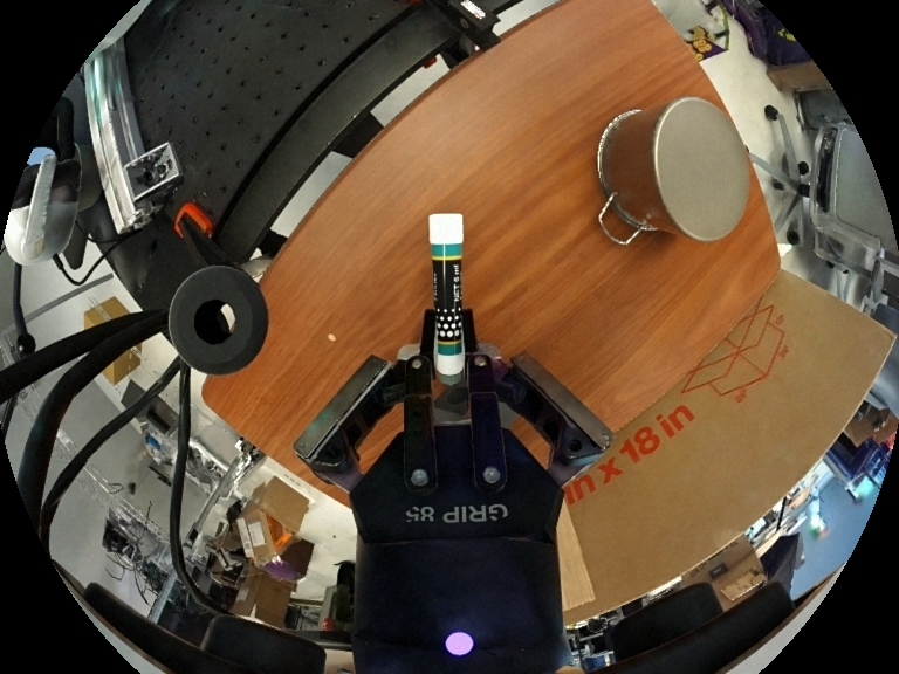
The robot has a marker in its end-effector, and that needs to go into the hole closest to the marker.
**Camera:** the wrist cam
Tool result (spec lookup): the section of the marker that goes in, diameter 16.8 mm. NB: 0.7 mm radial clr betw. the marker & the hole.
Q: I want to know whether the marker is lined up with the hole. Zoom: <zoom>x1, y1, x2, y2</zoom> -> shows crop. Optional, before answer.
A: <zoom>330, 260, 530, 460</zoom>
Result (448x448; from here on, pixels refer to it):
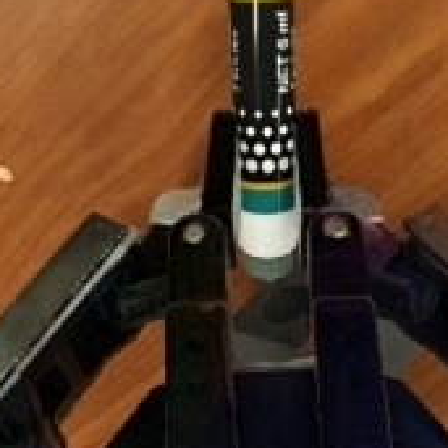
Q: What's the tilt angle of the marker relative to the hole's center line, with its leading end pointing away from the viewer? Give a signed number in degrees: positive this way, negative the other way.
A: -1
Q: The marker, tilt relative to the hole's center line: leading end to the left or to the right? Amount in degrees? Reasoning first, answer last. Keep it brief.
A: Leading end at (269, 281)
50 mm back along its center line: (264, 109)
If it were straight, that would be at (197, 128)
The difference has a component of 68.7 px to the right
At about 3.92 px/mm, that's 68.7 / 3.92 = 17.5 mm
Its tail end leans asin(17.5 / 50) = 20° that way, so its leading end points to the left
Answer: Left, 20°
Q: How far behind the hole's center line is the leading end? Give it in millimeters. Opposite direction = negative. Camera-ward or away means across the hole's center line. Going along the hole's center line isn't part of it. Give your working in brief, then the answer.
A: Leading end at (269, 281), hole at (289, 303)
Gap along the axis ≈ 17.9 mm
Pushed straight in, it lands at (291, 327)
Its miss has a component of 22.5 px toward the viewer
Scale that way ≈ 1.88 px/mm
Offset = 22.5 / 1.88 = 12.0 mm
Answer: -12.0
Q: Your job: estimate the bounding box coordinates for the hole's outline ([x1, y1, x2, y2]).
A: [262, 284, 316, 323]
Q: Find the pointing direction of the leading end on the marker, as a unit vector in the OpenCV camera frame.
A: [0.03, 0.94, 0.35]
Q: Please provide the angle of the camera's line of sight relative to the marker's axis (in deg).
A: 61°
